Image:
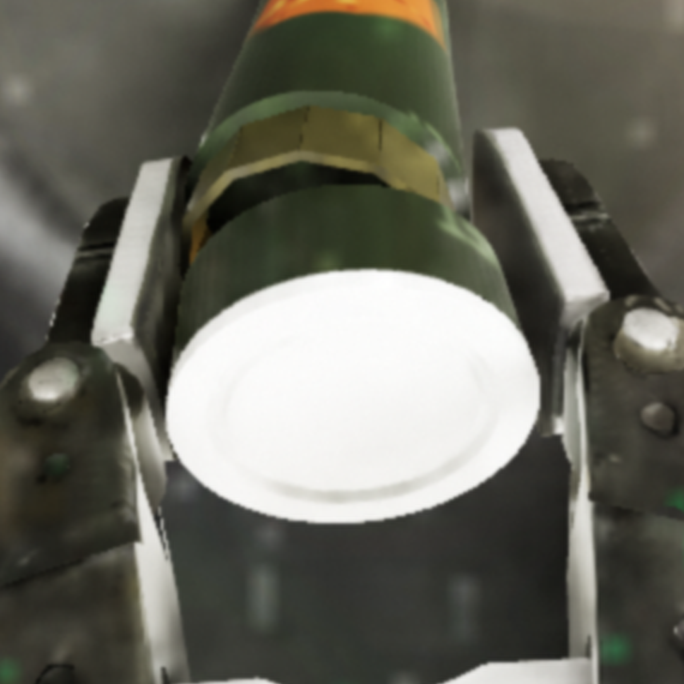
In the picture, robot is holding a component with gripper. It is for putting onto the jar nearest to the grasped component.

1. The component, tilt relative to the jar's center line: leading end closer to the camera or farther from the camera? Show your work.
If it were straight, the component would be seen about 43° from end-on
It's seen about 47° from end-on
Its rear end leans 47 - 43 = 4° farther from the camera, so its leading end points closer to the camera
Final answer: closer
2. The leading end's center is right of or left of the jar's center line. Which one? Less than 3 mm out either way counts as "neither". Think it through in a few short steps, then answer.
Leading end at [343, 313], jar at [316, 273]
Gap along the axis ≈ 4.3 mm
Pushed straight on, it lands at [345, 289]
Its miss has a component of 30.5 px right
Scale that way ≈ 7.93 px/mm
Offset = 30.5 / 7.93 = 3.8 mm
Final answer: right
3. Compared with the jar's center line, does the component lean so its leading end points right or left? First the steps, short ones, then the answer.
Leading end at [343, 313]
10 mm back along its center line: [350, 382]
If it were straight, that would be at [336, 377]
The difference has a component of 14.6 px right
At about 9.03 px/mm, that's 14.6 / 9.03 = 1.6 mm
Its rear end leans asin(1.6 / 10) = 9° that way, so its leading end points left
Final answer: left
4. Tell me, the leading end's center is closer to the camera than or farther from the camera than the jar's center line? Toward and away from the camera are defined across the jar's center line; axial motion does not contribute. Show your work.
Leading end at [343, 313], jar at [316, 273]
Gap along the axis ≈ 4.3 mm
Pushed straight on, it lands at [345, 289]
Its miss has a component of 11.3 px farther from the camera
Scale that way ≈ 6.13 px/mm
Offset = 11.3 / 6.13 = 1.8 mm
Final answer: farther
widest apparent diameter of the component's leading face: 326 px
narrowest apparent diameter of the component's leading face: 234 px
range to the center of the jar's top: 10.5 cm
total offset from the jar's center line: 4.3 mm
